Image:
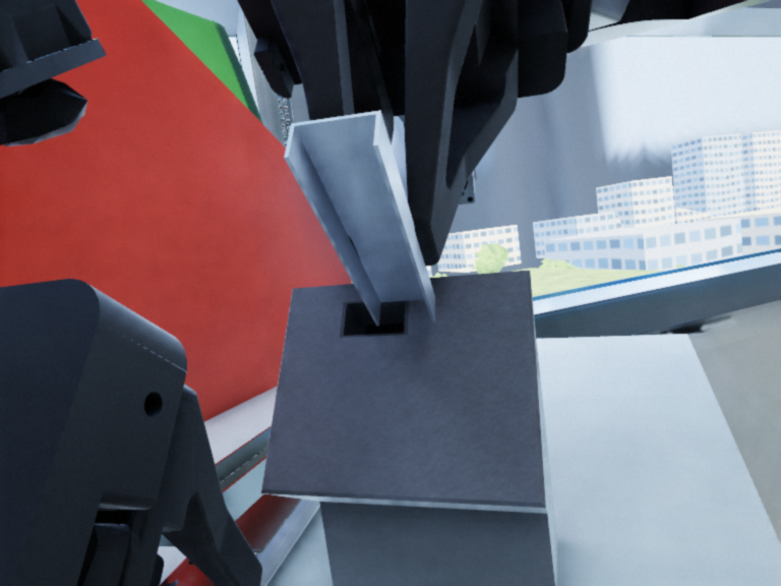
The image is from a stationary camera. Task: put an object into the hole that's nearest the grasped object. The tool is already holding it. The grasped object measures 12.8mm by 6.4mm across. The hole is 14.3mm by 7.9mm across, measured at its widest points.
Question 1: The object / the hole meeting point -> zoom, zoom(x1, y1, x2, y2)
zoom(280, 150, 530, 400)
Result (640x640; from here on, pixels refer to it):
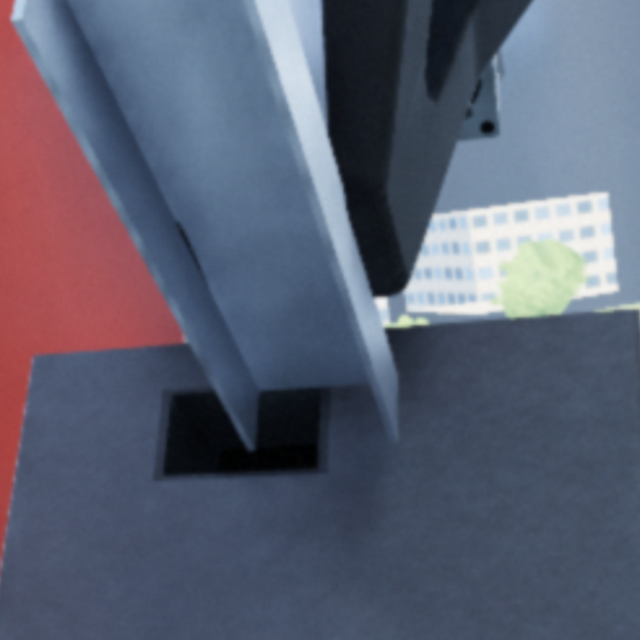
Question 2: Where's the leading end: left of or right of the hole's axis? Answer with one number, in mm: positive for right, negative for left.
8.3
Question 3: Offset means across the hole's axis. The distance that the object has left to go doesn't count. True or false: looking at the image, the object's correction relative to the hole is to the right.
False
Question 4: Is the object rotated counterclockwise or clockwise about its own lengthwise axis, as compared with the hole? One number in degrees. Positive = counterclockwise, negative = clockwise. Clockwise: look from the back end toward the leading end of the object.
2
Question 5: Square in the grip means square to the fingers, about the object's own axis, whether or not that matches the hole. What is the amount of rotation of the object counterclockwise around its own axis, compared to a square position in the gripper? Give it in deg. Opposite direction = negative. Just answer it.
0
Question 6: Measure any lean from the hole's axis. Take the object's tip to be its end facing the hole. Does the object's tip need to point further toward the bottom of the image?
No
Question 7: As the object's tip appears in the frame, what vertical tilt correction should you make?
Tip tilted up
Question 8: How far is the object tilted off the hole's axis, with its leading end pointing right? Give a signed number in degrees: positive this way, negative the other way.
-4
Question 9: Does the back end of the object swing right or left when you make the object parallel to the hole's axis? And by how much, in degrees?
left, 4 deg
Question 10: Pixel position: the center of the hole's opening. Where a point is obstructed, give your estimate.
[241, 430]
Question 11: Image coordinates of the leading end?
[323, 413]
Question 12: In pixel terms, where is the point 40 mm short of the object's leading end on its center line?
[194, 101]
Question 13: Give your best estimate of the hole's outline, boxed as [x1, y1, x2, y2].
[162, 384, 321, 475]
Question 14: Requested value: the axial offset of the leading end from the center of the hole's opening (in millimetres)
2.9 mm
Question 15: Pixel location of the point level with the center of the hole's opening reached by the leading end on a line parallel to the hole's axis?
[331, 426]
